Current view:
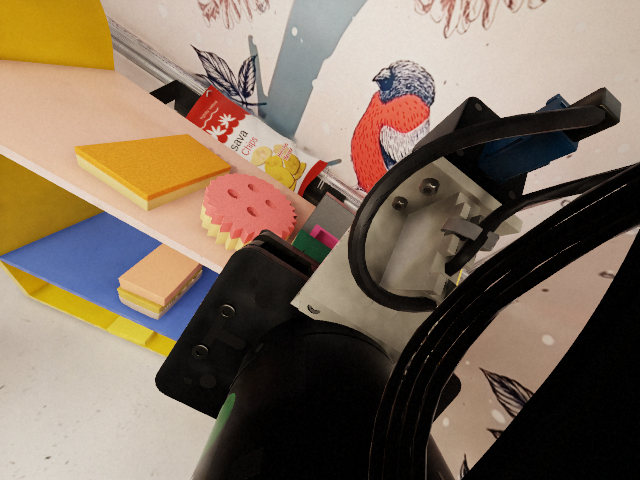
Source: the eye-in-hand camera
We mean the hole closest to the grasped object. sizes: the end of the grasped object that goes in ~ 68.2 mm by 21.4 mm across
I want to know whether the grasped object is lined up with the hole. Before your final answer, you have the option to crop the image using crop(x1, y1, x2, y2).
crop(270, 190, 410, 330)
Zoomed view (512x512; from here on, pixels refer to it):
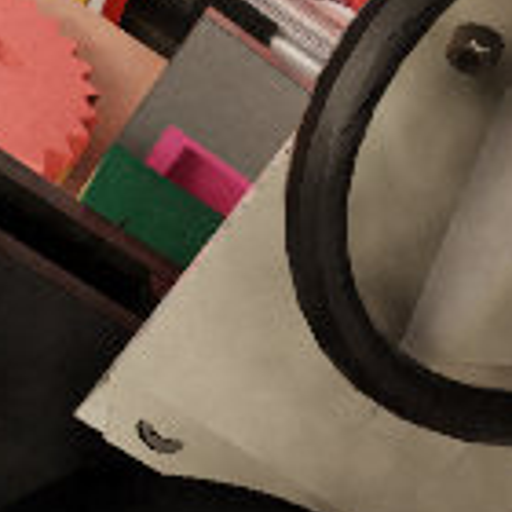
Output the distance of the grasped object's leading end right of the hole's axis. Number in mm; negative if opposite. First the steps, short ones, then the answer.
Leading end at [182, 221], hole at [250, 229]
Gap along the axis ≈ 1.6 mm
Pushed straight in, it lands at [182, 219]
Its miss has a component of 68.4 px left
Scale that way ≈ 2.96 px/mm
Offset = 68.4 / 2.96 = 23.1 mm
Final answer: -23.1
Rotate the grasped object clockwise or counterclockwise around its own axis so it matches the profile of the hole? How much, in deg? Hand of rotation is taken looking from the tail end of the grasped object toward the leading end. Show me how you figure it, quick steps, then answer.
Across its leading end, its midline runs from [97, 166] to [263, 275]
Matched to the hole, that would run from [98, 164] to [262, 276]
So it's rolled about 1° counterclockwise
Final answer: Clockwise, 1 degree
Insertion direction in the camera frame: [0.10, -0.30, 0.95]
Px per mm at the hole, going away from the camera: 2.8
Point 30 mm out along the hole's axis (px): [249, 266]
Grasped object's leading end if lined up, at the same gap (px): [250, 231]
